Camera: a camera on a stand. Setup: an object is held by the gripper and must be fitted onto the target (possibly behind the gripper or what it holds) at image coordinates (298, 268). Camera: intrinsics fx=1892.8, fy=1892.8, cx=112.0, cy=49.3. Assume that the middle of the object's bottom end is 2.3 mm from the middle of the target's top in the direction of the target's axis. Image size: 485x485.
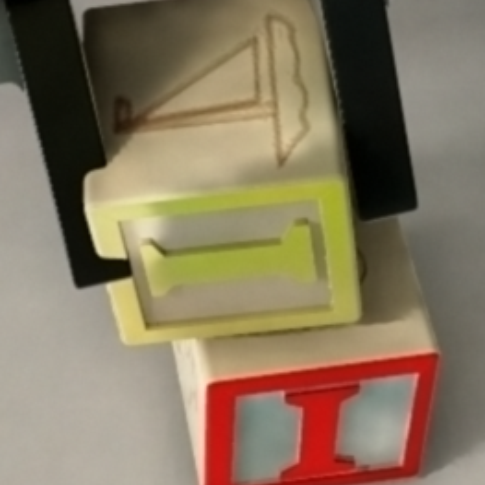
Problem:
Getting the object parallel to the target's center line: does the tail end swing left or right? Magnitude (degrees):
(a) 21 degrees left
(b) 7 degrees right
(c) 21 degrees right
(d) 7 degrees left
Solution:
b

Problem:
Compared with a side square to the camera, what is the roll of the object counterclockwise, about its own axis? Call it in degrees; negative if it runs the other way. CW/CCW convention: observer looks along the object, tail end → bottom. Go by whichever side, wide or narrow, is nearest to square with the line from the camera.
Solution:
-5

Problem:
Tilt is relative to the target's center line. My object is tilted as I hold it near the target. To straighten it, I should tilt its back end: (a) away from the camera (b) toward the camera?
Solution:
a

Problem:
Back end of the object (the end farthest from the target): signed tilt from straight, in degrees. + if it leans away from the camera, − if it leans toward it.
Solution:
-2°

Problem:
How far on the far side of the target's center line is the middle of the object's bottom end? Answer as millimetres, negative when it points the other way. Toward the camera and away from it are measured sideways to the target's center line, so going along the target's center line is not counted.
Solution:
3

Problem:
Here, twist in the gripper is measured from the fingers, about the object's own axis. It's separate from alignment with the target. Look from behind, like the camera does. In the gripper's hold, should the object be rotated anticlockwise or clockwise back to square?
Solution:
It should be rotated anticlockwise by 8 degrees.

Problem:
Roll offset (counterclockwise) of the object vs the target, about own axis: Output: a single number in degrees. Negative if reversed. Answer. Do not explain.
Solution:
-7

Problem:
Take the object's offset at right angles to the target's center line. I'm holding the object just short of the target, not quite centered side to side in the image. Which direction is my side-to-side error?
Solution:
Leftward.

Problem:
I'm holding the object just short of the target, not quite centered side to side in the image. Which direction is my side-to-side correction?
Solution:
Rightward.
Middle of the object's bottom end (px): [234, 234]
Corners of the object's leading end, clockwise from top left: [117, 153], [337, 127], [363, 323], [122, 348]
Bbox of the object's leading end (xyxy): [117, 127, 363, 348]
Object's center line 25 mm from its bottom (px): [211, 110]
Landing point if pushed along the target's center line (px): [233, 245]
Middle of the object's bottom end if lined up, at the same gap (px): [299, 257]
